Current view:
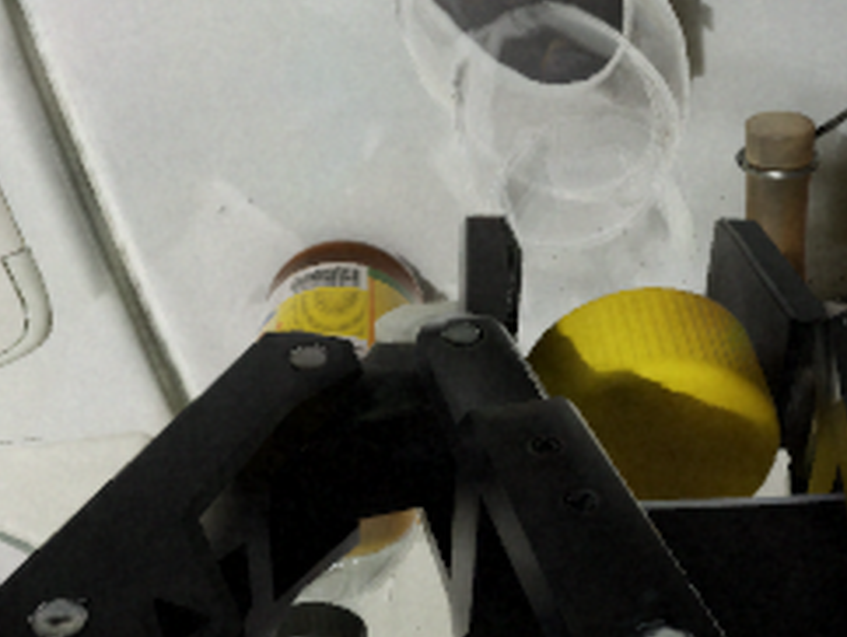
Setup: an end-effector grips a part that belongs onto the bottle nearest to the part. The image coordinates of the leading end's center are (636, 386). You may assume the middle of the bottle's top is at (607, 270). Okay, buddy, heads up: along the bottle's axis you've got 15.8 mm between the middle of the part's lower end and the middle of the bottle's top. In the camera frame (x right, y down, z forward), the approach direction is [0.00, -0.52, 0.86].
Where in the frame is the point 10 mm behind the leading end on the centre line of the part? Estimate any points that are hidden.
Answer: (649, 433)
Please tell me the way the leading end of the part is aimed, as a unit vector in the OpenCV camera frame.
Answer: [0.01, -0.51, 0.86]
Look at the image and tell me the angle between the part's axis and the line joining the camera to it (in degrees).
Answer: 41.9°
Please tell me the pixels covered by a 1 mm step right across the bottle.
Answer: 6.7
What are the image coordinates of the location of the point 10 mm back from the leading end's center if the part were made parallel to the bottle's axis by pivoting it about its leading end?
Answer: (649, 433)
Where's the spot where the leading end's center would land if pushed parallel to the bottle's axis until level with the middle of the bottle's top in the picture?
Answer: (618, 320)
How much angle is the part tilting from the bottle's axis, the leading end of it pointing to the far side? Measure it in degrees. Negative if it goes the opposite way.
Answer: 0.4
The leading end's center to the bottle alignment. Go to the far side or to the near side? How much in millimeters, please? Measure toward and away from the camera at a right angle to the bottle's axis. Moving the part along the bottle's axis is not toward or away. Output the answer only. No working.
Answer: near side, 9.6 mm
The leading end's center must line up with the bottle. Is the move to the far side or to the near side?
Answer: near side
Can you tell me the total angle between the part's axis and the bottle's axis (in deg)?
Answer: 0.7°
